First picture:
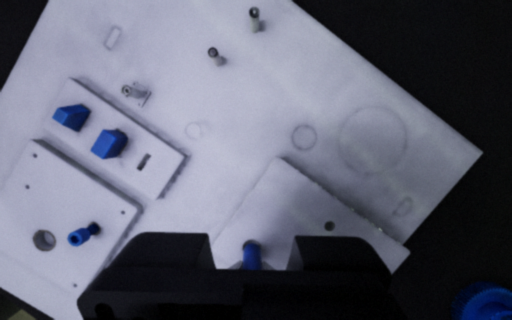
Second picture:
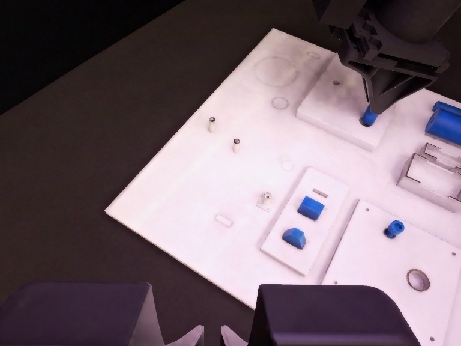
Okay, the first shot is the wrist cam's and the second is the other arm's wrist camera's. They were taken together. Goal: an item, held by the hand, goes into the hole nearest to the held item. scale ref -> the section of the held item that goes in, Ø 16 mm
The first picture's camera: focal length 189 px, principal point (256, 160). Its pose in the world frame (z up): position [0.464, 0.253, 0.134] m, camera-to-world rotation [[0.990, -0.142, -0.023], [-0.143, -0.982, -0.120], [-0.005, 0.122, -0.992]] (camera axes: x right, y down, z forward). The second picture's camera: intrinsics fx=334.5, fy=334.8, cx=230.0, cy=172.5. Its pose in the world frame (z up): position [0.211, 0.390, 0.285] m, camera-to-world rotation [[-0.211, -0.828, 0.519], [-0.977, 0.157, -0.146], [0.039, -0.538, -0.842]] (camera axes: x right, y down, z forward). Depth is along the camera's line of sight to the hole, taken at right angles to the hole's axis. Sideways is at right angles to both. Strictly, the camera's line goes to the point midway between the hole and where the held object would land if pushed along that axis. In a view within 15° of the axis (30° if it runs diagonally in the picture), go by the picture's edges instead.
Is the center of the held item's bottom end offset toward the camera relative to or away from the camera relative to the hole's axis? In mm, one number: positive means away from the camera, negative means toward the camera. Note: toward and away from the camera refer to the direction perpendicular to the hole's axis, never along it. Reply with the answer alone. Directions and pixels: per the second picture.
1
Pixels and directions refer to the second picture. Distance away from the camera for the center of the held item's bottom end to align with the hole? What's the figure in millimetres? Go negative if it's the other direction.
-1
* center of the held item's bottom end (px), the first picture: (252, 251)
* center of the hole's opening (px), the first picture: (252, 248)
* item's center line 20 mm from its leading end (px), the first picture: (251, 266)
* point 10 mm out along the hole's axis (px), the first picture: (251, 255)
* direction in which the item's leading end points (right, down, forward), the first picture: [0.00, -0.13, 0.99]
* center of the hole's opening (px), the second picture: (366, 121)
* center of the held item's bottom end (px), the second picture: (367, 120)
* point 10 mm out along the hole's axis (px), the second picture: (369, 115)
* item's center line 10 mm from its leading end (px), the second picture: (370, 114)
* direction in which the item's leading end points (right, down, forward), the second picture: [-0.04, 0.54, 0.84]
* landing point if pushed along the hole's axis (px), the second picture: (367, 121)
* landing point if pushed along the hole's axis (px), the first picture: (252, 250)
